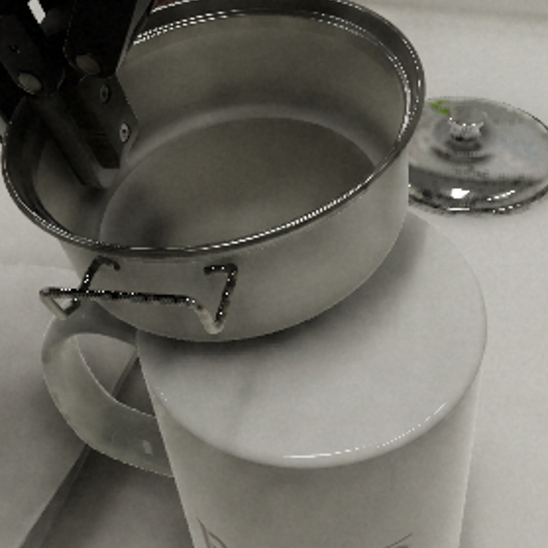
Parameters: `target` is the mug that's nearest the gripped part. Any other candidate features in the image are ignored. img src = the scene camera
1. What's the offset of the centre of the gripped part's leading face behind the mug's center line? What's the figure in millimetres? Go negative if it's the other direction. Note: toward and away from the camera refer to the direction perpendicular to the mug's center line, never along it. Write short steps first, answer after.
Lower end at (240, 209), mug at (308, 299)
Gap along the axis ≈ 3.6 mm
Pushed straight on, it lands at (241, 219)
Its miss has a component of 87.4 px away from the viewer
Scale that way ≈ 2.84 px/mm
Offset = 87.4 / 2.84 = 30.8 mm
Answer: 30.8
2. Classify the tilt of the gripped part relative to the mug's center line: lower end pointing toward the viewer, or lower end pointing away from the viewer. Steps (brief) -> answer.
If it were straight, the gripped part would be seen about 48° from end-on
It's seen about 47° from end-on
Its top leans 48 - 47 = 1° toward the viewer, so its lower end points away from the viewer
Answer: away
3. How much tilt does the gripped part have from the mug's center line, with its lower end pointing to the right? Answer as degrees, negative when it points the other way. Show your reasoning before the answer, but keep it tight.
Lower end at (240, 209)
30 mm back along its center line: (217, 122)
If it were straight, that would be at (226, 118)
The difference has a component of 9.9 px to the left
At about 4.11 px/mm, that's 9.9 / 4.11 = 2.4 mm
Its top leans asin(2.4 / 30) = 5° that way, so its lower end points to the right
Answer: 5
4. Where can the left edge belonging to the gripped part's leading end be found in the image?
(85, 237)
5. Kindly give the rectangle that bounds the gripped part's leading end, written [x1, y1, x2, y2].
[84, 111, 401, 344]
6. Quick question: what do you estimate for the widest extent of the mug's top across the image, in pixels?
350
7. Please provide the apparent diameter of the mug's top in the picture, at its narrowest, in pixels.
271
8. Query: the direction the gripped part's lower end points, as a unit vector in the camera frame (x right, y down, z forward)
[0.16, 0.77, 0.61]
